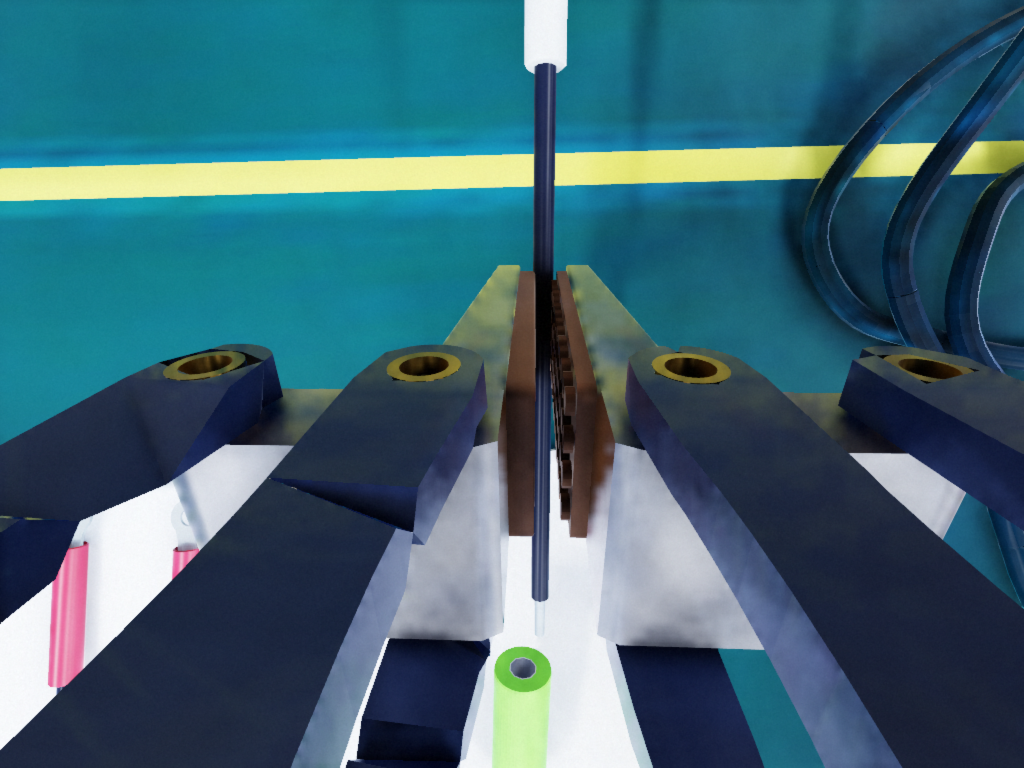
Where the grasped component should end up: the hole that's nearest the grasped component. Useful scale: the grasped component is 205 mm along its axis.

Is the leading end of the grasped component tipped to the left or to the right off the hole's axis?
Right
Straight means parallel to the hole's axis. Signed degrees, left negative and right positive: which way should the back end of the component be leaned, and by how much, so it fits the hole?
+2°
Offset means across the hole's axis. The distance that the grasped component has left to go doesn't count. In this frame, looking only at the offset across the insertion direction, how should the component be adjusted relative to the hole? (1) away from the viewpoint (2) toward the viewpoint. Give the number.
2
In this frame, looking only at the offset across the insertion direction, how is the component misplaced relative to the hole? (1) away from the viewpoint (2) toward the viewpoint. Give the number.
1
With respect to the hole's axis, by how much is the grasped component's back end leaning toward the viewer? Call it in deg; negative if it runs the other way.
-1
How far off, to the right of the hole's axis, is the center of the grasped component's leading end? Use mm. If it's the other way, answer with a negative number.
+3.5
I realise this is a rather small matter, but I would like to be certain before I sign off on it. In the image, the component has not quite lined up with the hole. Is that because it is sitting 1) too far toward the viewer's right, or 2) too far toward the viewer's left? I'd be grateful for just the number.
1
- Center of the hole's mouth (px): x=522, y=667
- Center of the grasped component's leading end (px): x=539, y=633
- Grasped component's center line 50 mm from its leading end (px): x=541, y=430
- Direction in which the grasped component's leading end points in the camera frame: [0.00, 0.98, 0.22]
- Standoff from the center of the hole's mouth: 8.2 mm
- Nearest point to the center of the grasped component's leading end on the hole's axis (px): x=524, y=638
